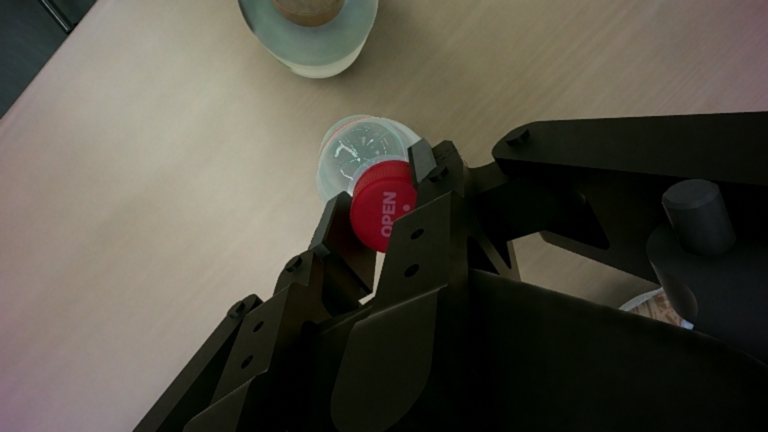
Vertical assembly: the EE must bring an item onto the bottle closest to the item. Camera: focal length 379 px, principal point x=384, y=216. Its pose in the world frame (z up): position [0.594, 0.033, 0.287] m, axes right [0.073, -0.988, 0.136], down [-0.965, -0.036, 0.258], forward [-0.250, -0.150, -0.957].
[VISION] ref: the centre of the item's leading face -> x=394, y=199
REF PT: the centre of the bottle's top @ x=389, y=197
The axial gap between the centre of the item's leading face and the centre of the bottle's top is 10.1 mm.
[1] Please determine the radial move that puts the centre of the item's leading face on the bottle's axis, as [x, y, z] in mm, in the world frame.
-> [-1.6, -0.1, 0.0]
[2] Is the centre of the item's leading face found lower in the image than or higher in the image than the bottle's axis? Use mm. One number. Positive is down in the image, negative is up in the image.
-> -2
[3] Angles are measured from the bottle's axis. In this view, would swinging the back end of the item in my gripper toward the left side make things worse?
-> Yes
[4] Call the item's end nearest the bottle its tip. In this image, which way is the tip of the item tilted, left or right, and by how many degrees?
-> Right, 9 degrees
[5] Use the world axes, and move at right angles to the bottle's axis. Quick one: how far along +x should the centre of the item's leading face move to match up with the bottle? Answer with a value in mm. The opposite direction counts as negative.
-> -2
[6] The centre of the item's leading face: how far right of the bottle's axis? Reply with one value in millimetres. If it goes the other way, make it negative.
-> 0
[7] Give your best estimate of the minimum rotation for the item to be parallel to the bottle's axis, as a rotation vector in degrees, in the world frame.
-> [8, 13, 0]
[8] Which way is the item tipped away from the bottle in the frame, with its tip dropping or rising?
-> rising
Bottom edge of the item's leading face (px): x=393, y=234
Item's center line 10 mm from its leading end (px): x=394, y=212
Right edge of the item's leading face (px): x=435, y=200
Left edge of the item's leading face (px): x=352, y=197
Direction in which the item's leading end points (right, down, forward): [0.02, -0.46, 0.89]
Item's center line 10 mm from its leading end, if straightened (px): x=399, y=205
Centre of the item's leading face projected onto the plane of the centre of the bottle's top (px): x=389, y=193
